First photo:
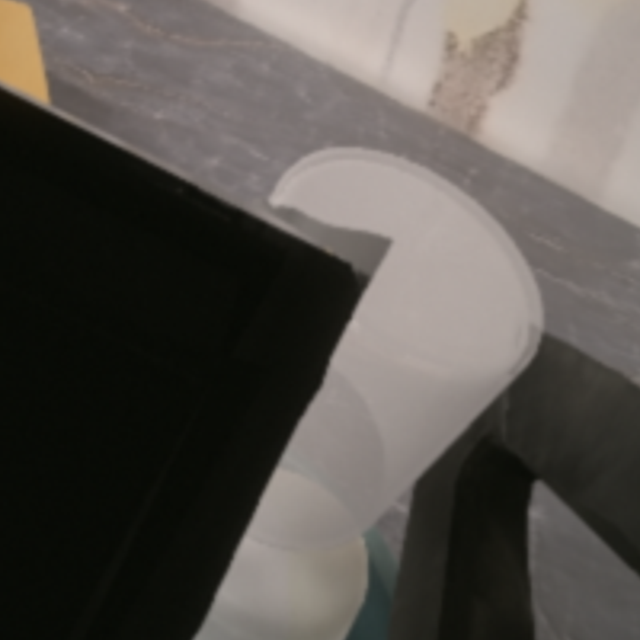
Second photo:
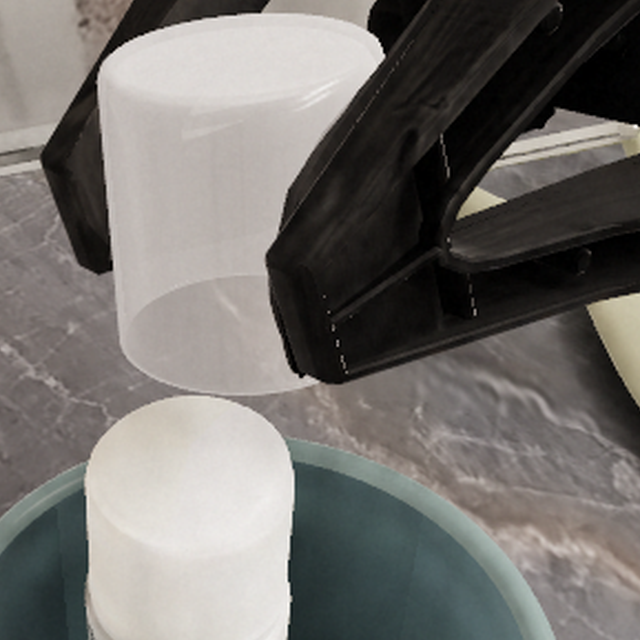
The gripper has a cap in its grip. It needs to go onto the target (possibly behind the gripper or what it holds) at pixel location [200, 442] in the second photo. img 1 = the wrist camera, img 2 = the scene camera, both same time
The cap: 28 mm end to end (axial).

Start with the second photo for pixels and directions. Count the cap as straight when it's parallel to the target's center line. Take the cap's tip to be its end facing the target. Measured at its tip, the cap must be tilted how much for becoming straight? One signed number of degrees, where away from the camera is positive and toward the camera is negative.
+12°
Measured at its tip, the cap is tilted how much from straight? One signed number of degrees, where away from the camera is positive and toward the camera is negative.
-12°
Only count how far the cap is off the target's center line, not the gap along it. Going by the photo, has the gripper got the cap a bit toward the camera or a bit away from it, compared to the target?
A bit toward the camera, 1.6 mm.
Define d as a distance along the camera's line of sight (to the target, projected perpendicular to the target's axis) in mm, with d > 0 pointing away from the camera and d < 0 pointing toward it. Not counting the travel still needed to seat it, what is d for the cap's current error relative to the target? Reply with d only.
-1.6
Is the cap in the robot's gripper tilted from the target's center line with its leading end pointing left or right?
Right
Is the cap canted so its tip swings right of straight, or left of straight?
Right
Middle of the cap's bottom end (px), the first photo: (278, 429)
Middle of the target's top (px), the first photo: (279, 534)
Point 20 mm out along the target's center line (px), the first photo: (328, 411)
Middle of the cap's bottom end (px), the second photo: (247, 329)
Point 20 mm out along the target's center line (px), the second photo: (202, 300)
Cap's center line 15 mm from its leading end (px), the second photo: (242, 188)
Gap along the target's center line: 17.7 mm
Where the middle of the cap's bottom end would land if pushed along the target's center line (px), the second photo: (242, 453)
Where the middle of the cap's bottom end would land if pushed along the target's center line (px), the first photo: (238, 538)
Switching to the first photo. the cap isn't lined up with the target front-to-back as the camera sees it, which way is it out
forward, toward the camera
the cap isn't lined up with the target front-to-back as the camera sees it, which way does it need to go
back, away from the camera
